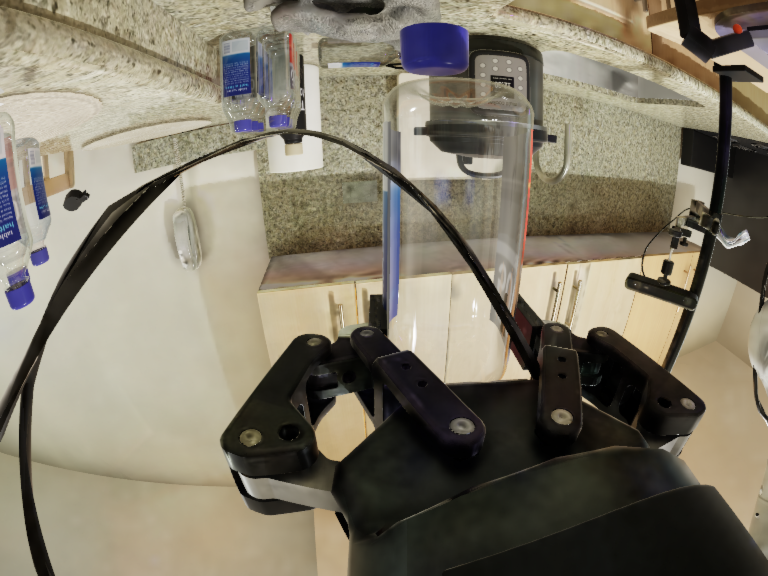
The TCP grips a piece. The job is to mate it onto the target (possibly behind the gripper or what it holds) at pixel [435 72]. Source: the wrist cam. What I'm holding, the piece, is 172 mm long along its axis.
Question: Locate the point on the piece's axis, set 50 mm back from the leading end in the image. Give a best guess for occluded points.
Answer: (453, 200)
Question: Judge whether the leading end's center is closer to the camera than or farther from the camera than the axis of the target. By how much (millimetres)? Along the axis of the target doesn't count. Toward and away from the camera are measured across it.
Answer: Hard to tell from this view: somewhere between 15.0 mm closer and 4.0 mm closer. A closer look or another angle would help.
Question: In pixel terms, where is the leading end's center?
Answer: (456, 89)
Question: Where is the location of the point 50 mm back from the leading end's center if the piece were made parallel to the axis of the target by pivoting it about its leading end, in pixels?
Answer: (455, 199)
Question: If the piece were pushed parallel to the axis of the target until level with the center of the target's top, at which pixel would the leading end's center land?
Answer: (455, 69)
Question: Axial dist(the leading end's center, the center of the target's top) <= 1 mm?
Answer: No
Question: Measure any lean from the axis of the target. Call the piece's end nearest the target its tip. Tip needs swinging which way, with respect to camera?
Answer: Toward the camera.
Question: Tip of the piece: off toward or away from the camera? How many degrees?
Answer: Away, 4°
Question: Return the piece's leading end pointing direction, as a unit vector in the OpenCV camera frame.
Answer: [0.00, -0.94, -0.35]
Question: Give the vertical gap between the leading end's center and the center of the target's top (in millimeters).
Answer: 9.3 mm
